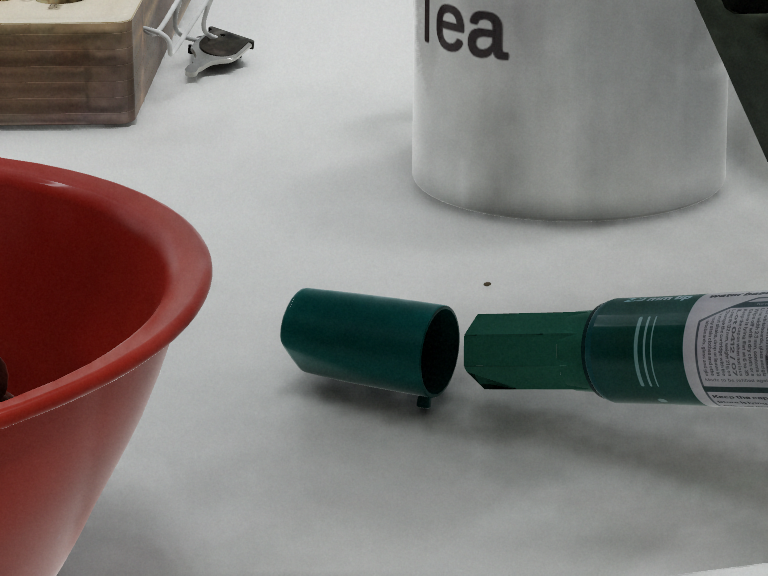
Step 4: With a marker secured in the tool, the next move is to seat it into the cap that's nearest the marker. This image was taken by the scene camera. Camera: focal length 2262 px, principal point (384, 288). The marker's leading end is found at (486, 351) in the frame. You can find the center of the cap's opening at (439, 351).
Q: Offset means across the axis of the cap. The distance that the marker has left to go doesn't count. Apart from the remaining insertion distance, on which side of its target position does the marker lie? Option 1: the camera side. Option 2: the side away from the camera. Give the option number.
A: 2

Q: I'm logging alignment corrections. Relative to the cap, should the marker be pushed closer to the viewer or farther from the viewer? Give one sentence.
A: It should be pushed closer to the viewer.

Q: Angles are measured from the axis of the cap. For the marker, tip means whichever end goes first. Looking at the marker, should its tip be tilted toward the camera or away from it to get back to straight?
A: toward
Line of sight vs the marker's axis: 53°
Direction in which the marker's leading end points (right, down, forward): [-0.77, 0.03, 0.63]
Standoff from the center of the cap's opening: 8 mm
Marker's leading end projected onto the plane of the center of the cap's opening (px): (447, 345)
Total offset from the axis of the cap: 4 mm
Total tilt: 16°
